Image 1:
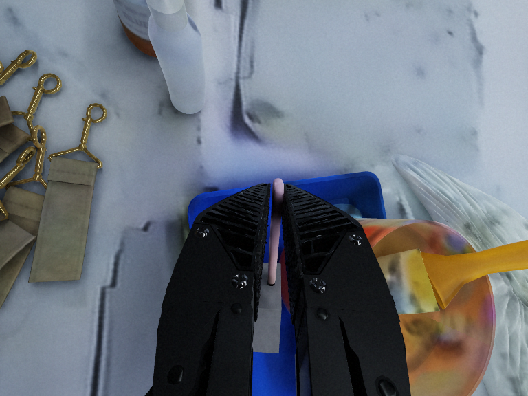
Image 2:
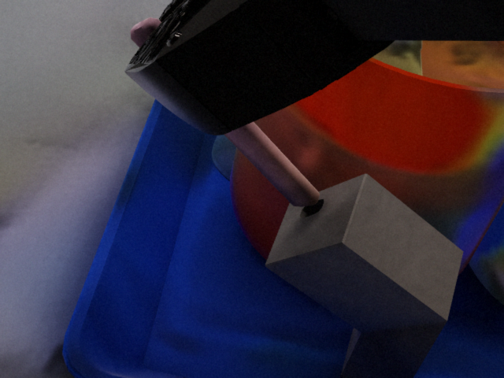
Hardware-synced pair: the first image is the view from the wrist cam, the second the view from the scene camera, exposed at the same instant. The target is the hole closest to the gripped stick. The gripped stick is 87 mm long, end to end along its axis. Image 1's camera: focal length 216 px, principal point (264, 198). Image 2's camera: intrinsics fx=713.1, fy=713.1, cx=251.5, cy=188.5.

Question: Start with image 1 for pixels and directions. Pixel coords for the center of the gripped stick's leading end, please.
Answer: (271, 277)
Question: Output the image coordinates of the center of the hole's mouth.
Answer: (270, 279)
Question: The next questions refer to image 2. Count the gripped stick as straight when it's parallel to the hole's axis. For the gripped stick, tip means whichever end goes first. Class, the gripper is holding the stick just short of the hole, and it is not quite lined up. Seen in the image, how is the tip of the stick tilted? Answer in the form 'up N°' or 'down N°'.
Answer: down 7.8°
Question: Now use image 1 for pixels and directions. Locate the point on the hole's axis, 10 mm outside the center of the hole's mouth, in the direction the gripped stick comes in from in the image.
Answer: (271, 269)
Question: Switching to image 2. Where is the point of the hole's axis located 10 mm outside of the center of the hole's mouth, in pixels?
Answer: (291, 193)
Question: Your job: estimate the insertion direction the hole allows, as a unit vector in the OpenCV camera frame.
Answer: [0.75, 0.55, 0.36]
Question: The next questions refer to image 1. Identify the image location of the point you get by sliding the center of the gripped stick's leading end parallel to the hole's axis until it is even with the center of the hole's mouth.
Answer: (271, 280)
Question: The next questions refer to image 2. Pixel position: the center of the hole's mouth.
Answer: (311, 208)
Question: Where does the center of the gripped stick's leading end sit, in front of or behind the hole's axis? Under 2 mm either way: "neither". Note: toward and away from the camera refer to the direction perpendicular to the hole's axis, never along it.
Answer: neither
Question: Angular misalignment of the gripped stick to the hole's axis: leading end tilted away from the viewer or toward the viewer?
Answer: Away
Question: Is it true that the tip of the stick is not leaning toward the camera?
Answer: Yes
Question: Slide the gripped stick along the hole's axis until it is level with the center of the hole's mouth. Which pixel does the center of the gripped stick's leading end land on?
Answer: (314, 206)
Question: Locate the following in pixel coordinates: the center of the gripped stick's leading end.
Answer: (308, 202)
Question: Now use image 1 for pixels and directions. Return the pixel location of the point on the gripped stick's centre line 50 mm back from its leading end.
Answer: (274, 232)
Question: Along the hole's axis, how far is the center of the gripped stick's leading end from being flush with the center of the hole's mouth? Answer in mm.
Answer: 3.1 mm
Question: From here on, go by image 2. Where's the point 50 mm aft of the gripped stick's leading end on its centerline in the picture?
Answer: (219, 107)
